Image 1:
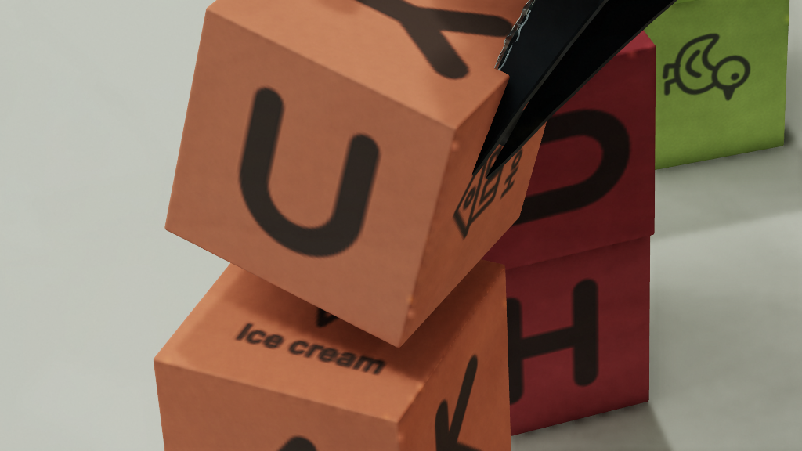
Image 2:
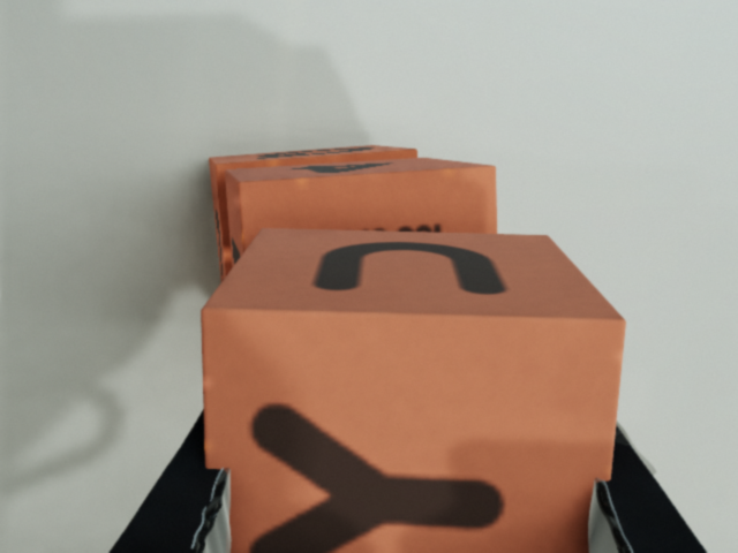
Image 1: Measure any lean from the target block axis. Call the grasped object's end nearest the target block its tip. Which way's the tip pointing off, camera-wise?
Away from the camera.
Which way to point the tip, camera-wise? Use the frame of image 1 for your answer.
Toward the camera.
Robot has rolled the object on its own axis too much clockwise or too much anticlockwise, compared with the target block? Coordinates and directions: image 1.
clockwise
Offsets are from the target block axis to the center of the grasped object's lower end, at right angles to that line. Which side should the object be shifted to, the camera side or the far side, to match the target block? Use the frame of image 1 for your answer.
The camera side, 8.3 mm.
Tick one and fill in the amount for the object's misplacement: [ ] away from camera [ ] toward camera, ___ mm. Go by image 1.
Away from camera, 8.3 mm
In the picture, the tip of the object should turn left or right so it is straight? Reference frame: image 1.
right
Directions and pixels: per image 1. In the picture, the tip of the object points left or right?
left
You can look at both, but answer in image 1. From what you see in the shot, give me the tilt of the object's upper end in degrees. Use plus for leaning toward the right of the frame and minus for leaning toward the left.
14°
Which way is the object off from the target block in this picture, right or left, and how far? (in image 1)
Right, 3.6 mm
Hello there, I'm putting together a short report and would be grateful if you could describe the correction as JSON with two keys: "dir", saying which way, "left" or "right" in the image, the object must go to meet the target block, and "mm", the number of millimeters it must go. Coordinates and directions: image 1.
{"dir": "left", "mm": 3.6}
